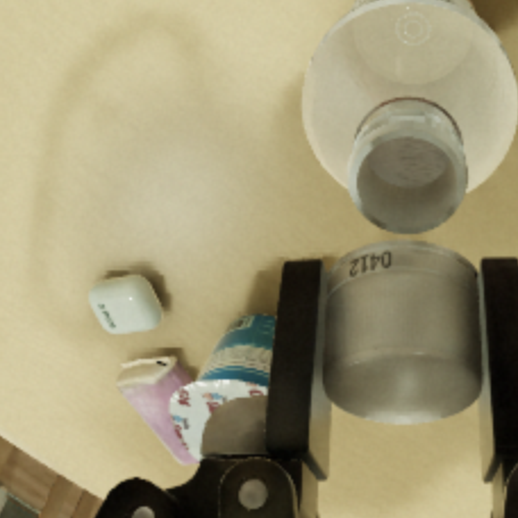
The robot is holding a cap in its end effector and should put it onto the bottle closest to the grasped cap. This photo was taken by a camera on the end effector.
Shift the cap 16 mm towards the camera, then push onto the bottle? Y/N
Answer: No. Swing the cap's back end 18° towards the camera, pivoting on its leading end. Then make that move, and push it straight on.
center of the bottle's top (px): [407, 184]
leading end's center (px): [403, 290]
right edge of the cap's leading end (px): [482, 292]
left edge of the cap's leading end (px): [323, 289]
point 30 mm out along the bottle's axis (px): [404, 258]
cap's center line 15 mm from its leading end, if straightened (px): [401, 338]
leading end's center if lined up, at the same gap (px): [405, 223]
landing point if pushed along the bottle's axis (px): [404, 246]
